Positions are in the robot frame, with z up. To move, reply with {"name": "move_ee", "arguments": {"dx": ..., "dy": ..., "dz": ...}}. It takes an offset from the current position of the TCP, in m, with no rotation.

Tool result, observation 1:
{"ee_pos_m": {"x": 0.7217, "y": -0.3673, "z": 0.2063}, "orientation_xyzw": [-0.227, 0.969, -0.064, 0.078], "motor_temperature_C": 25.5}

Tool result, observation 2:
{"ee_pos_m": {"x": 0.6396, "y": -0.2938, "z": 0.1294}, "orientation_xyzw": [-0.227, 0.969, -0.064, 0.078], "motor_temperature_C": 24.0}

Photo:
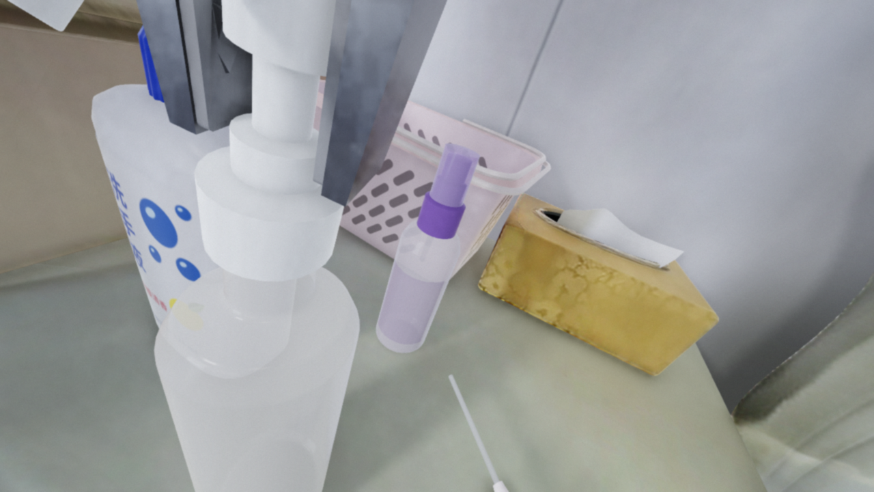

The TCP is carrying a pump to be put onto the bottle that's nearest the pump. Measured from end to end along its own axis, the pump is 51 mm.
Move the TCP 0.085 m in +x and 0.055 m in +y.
{"name": "move_ee", "arguments": {"dx": 0.0850, "dy": 0.0550, "dz": 0.0000}}

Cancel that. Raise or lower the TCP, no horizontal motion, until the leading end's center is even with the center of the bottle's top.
{"name": "move_ee", "arguments": {"dx": 0.0000, "dy": 0.0000, "dz": -0.0141}}
